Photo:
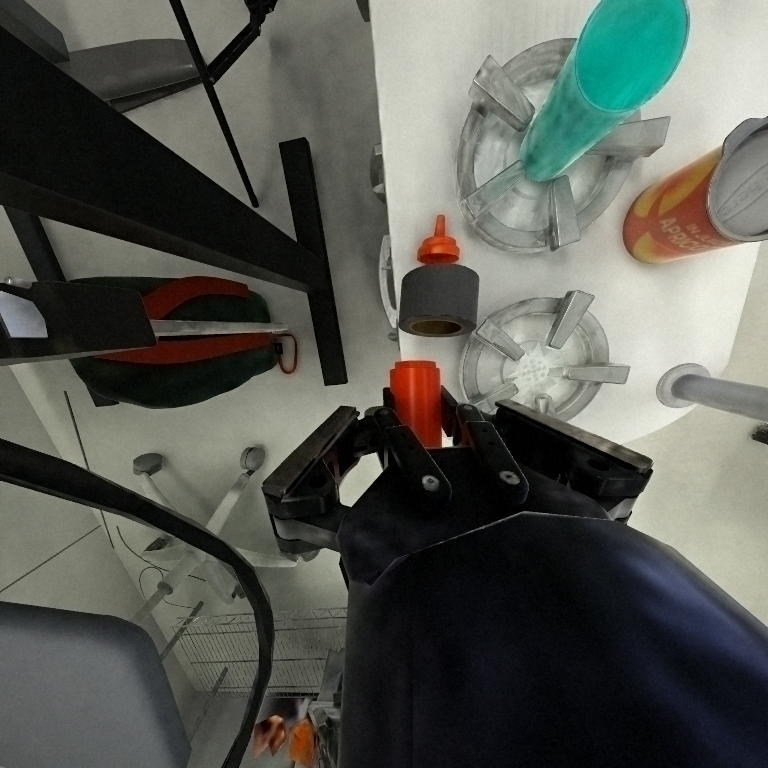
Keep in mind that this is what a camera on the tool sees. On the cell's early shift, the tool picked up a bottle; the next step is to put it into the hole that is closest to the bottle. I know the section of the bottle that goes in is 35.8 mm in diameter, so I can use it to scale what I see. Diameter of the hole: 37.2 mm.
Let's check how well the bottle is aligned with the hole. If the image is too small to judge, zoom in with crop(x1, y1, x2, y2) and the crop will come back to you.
crop(300, 280, 500, 480)
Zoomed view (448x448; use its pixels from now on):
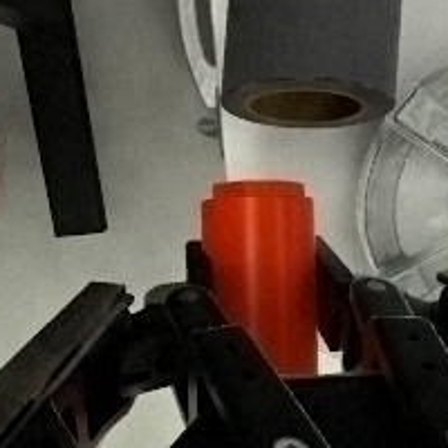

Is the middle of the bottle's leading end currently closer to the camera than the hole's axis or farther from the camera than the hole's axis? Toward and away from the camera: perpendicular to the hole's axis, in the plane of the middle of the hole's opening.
closer

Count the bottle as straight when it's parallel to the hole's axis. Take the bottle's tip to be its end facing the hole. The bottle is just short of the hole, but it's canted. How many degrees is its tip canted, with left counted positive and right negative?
+4°
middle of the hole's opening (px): (304, 108)
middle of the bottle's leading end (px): (256, 185)
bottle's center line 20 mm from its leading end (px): (257, 248)
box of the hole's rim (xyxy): [250, 91, 361, 122]
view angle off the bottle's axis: 84°
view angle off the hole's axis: 74°
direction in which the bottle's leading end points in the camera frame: [0.00, -1.00, 0.02]
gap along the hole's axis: 30 mm
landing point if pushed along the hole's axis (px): (263, 93)
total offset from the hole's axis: 20 mm
